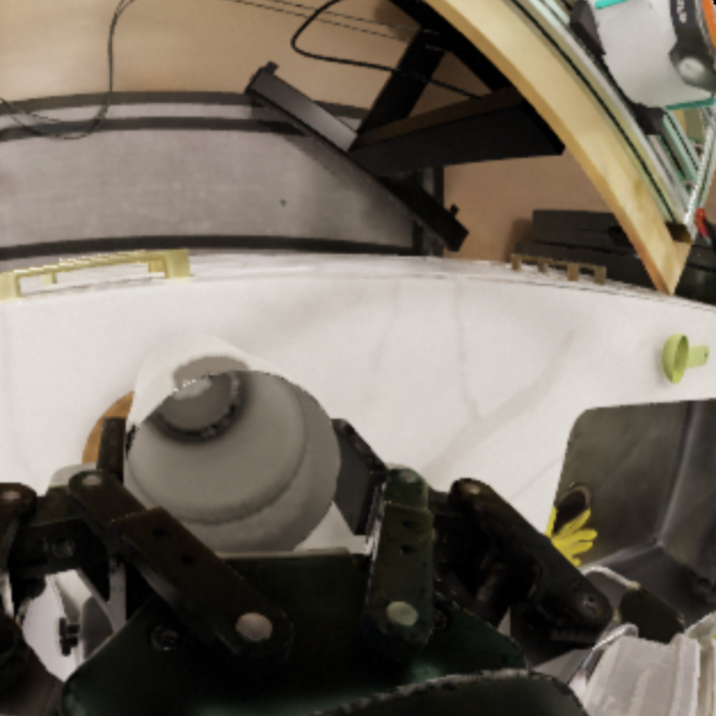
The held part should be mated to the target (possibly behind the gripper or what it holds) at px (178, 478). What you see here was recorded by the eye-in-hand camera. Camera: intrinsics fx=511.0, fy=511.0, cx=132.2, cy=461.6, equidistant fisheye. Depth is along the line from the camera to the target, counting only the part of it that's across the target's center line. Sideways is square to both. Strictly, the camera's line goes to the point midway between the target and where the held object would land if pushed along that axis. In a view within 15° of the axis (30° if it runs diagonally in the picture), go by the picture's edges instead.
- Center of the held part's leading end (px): (193, 389)
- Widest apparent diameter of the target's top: 191 px
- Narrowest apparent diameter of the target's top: 172 px
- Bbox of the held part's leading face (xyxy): [143, 341, 242, 436]
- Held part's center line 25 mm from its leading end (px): (201, 405)
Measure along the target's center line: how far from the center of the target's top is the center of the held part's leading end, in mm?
Unclear from this far: roughly 0 to 7 mm. A closer look would help.
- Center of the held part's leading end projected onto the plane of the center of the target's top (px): (192, 388)
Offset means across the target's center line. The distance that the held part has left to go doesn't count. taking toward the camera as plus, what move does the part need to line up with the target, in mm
-42.7 mm
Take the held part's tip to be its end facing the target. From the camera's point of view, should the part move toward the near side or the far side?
Toward the far side.
